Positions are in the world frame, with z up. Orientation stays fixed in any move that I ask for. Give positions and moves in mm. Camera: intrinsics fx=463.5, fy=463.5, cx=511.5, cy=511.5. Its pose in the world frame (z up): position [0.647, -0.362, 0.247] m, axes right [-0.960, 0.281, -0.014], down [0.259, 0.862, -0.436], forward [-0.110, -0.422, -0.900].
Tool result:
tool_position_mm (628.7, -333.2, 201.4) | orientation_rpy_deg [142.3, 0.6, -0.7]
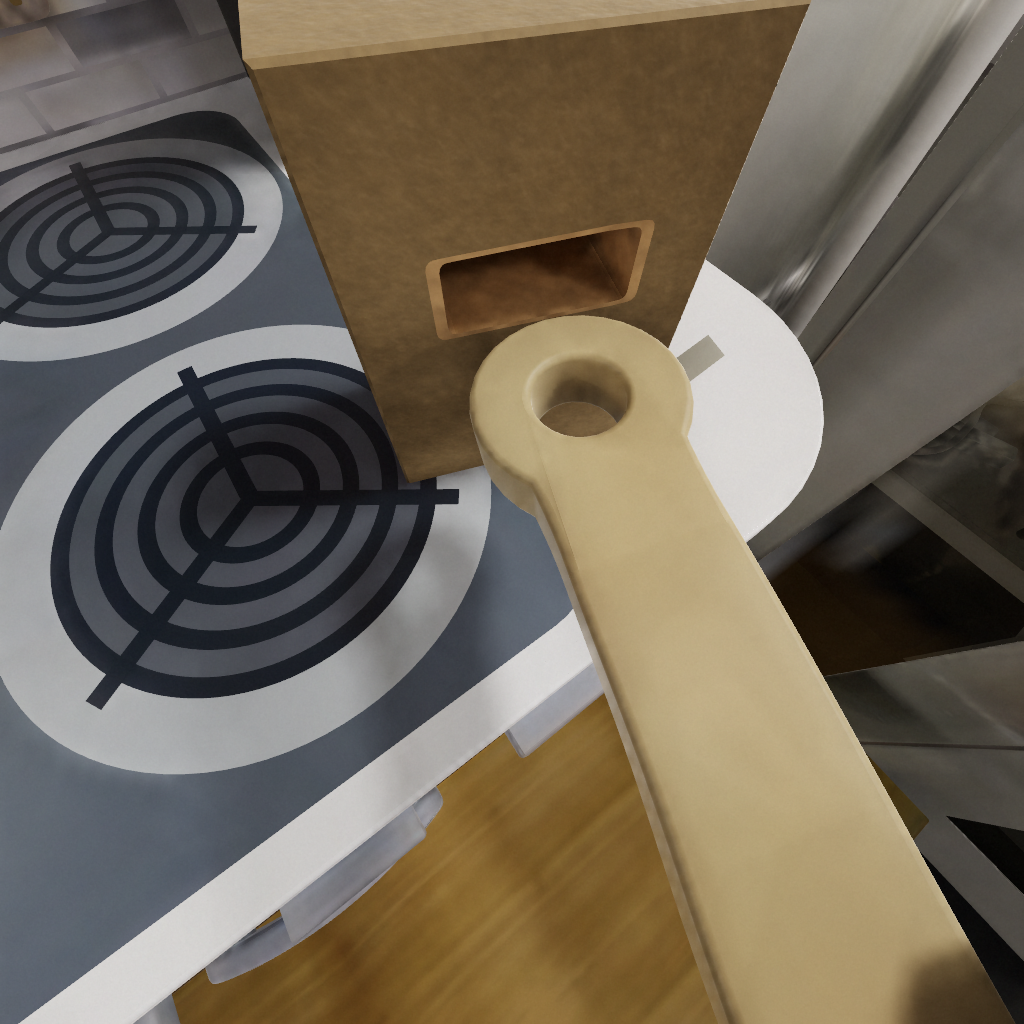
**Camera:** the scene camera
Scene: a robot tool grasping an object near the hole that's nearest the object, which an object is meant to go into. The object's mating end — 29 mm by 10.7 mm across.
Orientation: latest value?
[142.3, 0.6, -0.7]

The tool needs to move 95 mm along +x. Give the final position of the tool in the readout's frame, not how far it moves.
(723.7, -333.2, 201.4)
